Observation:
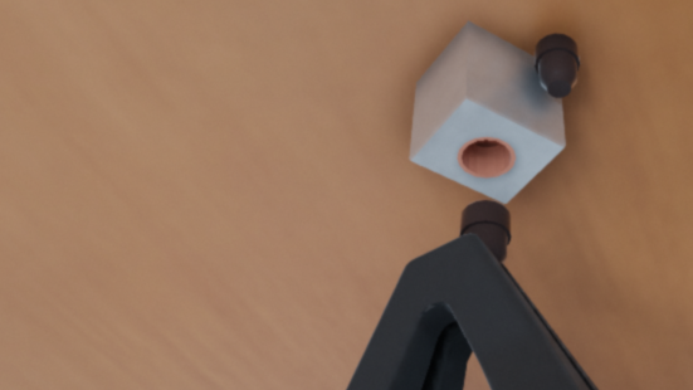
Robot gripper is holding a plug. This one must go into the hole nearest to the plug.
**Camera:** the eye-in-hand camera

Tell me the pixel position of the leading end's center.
(485, 212)
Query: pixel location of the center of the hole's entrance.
(486, 157)
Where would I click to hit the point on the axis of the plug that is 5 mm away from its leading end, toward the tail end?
(485, 234)
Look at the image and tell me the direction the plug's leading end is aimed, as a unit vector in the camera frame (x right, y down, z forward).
[-0.02, -0.69, 0.73]
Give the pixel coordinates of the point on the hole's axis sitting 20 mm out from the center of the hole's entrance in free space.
(486, 237)
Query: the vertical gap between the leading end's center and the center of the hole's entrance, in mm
16.5 mm
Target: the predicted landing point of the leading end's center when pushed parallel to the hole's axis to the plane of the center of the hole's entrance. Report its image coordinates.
(486, 148)
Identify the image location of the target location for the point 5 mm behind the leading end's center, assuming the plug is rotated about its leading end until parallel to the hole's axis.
(485, 234)
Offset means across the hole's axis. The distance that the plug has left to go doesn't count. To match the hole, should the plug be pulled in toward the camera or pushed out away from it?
Pushed out
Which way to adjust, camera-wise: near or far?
Far.
